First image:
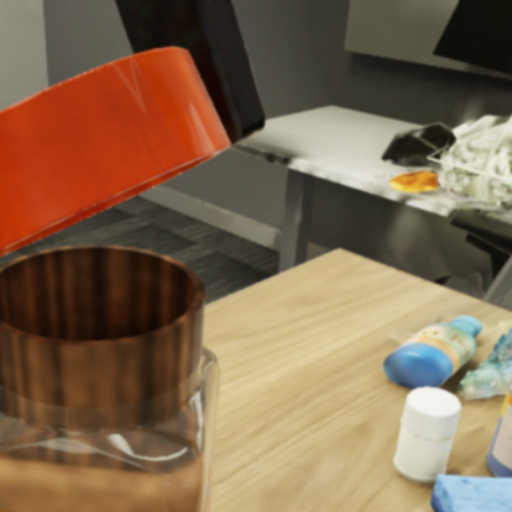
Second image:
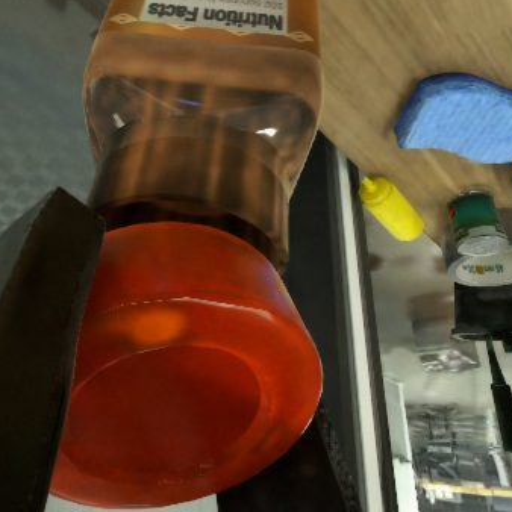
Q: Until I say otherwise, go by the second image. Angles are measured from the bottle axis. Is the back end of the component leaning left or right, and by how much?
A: Right, 13°
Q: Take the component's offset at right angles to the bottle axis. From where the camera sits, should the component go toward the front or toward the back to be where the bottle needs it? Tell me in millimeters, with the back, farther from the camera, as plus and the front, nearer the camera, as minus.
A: -2.0 mm
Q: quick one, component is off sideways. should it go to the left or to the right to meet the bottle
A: to the right
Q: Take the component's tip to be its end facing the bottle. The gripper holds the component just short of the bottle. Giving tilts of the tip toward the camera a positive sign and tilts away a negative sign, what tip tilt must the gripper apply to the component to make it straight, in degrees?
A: +30°
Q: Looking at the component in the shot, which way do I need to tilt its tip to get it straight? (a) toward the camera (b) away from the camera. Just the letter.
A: a
